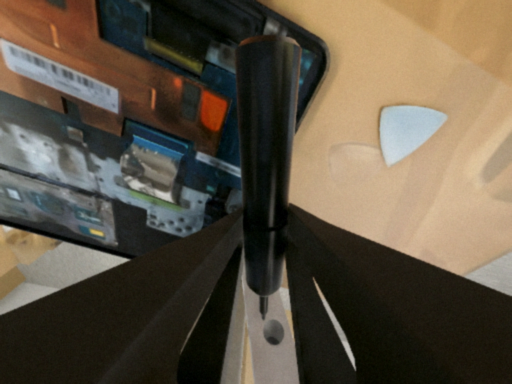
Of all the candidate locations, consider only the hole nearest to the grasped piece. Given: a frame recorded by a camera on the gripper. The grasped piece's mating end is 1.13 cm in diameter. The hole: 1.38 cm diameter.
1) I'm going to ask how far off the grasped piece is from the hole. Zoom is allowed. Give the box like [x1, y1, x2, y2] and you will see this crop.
[210, 250, 310, 350]
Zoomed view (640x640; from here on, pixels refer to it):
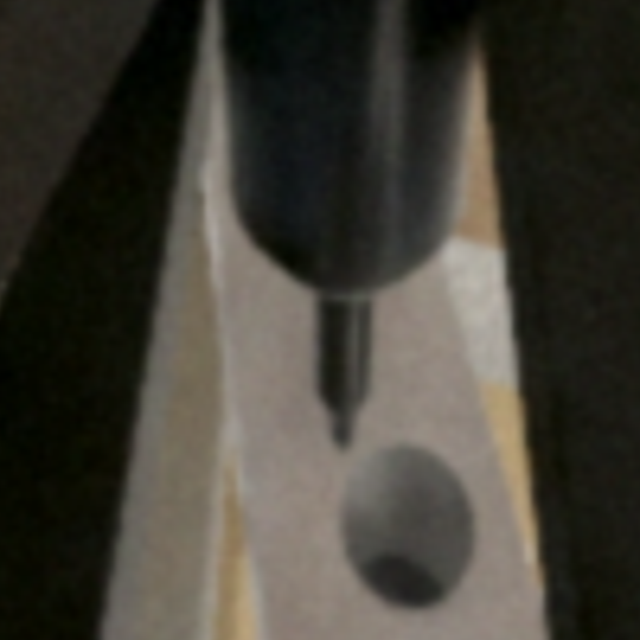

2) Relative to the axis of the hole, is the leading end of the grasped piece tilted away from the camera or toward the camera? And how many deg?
toward, 7°

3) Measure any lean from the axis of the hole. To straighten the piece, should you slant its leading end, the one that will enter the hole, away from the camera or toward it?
away

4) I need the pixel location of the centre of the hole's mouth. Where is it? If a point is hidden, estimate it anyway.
(407, 522)

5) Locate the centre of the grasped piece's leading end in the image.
(342, 447)

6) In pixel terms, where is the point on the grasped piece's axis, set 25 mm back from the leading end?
(345, 277)

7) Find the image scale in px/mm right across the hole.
9.9

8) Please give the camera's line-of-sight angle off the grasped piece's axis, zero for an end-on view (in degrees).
27°

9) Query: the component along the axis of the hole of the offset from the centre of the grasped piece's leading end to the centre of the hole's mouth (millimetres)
16.9 mm

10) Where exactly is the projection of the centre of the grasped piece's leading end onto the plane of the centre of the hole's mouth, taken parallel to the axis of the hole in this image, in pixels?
(340, 520)

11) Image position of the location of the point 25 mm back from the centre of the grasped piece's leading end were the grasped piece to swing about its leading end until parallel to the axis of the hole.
(347, 314)
